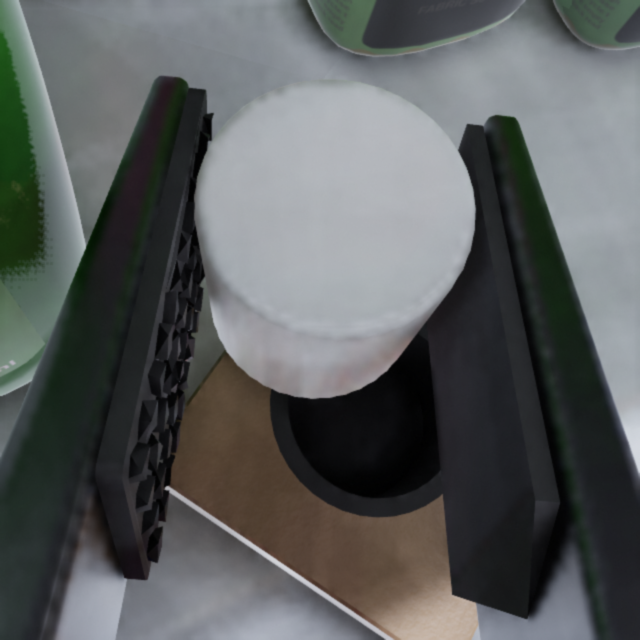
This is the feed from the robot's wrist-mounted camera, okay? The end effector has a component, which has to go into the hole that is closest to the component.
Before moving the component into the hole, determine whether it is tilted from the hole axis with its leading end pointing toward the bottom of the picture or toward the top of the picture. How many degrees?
0°

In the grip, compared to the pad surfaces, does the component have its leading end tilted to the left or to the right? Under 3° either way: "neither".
neither

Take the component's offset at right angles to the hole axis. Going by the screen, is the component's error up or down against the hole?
The error is up on the screen.

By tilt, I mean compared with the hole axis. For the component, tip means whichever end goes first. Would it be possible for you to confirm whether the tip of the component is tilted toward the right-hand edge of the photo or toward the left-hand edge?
It is tilted toward the right-hand edge.

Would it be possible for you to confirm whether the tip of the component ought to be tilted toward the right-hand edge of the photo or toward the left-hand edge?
It ought to be tilted toward the left-hand edge.
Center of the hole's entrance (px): (376, 405)
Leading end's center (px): (313, 299)
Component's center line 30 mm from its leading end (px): (334, 213)
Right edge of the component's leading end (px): (414, 301)
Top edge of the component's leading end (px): (314, 206)
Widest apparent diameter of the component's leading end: 203 px
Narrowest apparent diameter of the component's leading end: 192 px
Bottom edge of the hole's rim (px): (378, 498)
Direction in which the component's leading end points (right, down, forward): [-0.08, 0.28, 0.96]
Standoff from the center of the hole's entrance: 0.0216 m
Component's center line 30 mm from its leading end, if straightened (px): (366, 217)
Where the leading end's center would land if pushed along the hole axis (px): (290, 334)
